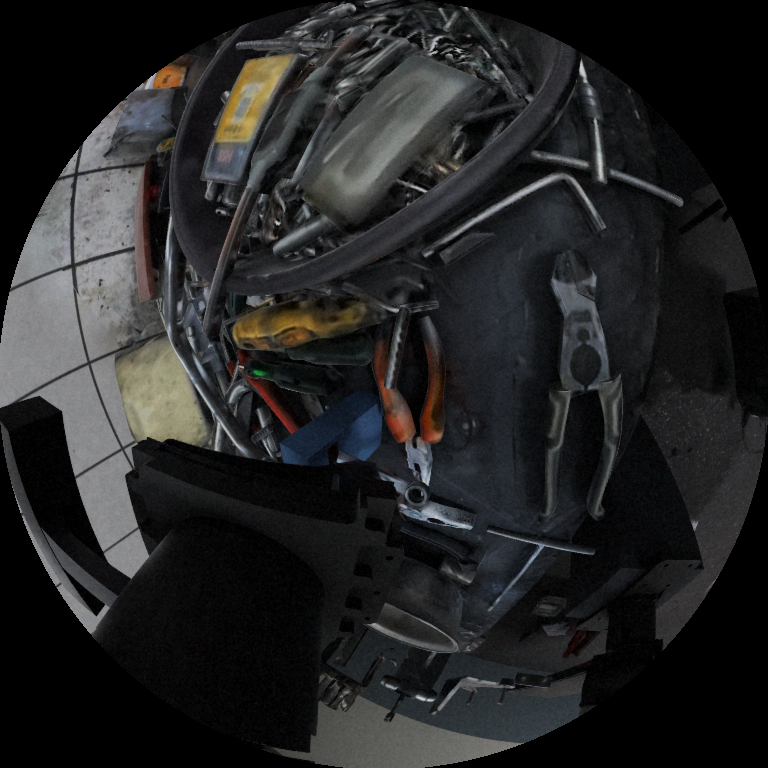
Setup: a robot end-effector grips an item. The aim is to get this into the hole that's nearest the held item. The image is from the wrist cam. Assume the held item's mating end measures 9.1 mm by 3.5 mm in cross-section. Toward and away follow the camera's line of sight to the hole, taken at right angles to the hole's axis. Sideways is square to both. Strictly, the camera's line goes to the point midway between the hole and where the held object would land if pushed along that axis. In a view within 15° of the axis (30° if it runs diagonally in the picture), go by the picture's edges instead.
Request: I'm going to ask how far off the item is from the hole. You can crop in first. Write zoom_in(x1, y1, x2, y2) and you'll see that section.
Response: zoom_in(280, 410, 380, 510)
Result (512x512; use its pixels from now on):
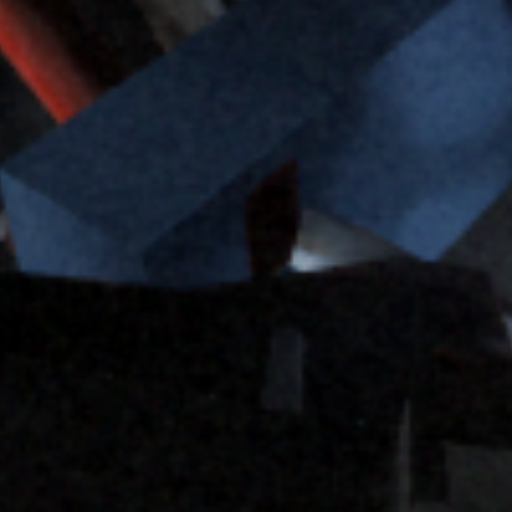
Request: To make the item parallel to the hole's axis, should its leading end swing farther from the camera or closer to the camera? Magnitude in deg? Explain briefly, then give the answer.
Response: If it were straight, the item would be seen about 62° from end-on
It's seen about 67° from end-on
Its tail end leans 67 - 62 = 5° farther from the camera, so its leading end points closer to the camera
=> 5° farther
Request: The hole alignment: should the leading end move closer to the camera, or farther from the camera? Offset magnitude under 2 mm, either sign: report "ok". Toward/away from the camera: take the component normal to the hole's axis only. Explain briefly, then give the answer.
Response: Leading end at [303, 234], hole at [273, 226]
Gap along the axis ≈ 2.1 mm
Pushed straight in, it lands at [291, 228]
Its miss has a component of 17.0 px farther from the camera
Scale that way ≈ 3.7 px/mm
Offset = 17.0 / 3.7 = 4.6 mm
=> Closer
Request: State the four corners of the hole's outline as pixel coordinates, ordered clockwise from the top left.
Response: [246, 202], [292, 164], [297, 247], [254, 286]
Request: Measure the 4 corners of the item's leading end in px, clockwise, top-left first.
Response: [304, 209], [318, 202], [303, 259], [289, 267]
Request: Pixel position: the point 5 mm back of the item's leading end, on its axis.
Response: [334, 251]
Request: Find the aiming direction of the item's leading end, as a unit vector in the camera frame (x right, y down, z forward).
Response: [-0.88, -0.33, 0.35]
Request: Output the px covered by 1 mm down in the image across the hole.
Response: 7.5
